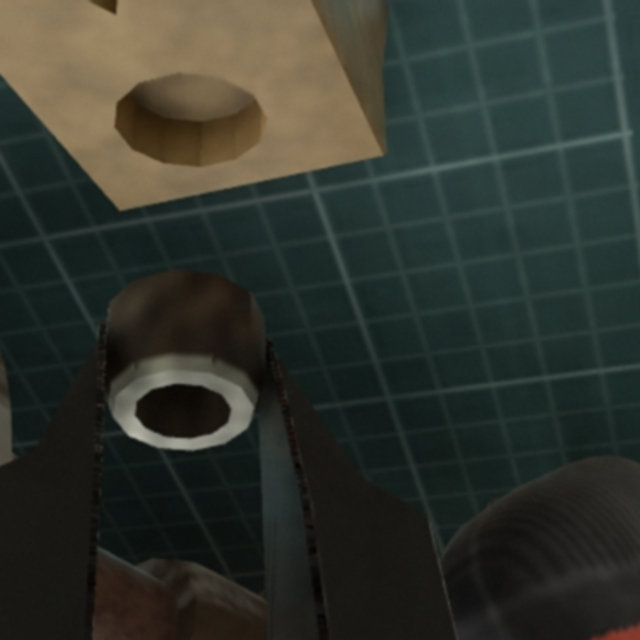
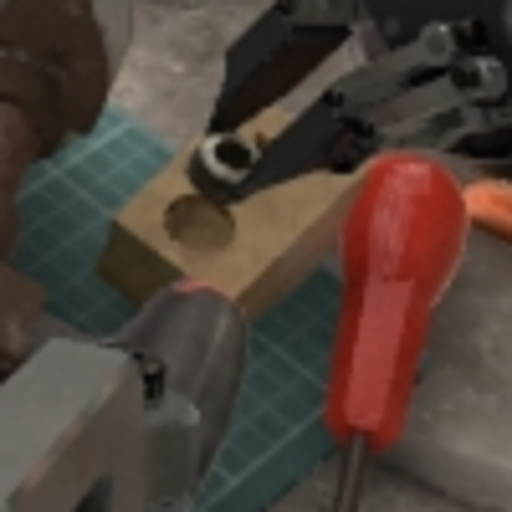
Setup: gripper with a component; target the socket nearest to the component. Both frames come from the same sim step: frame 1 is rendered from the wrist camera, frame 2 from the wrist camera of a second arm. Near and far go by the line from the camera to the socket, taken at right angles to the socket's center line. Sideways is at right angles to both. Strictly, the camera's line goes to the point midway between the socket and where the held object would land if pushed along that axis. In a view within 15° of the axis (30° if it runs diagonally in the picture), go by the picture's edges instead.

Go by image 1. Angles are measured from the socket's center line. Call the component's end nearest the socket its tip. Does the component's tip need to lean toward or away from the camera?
It needs to lean toward the camera.
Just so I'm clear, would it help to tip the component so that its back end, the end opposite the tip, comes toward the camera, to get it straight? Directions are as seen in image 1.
No
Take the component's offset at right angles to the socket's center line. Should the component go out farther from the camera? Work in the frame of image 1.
Yes
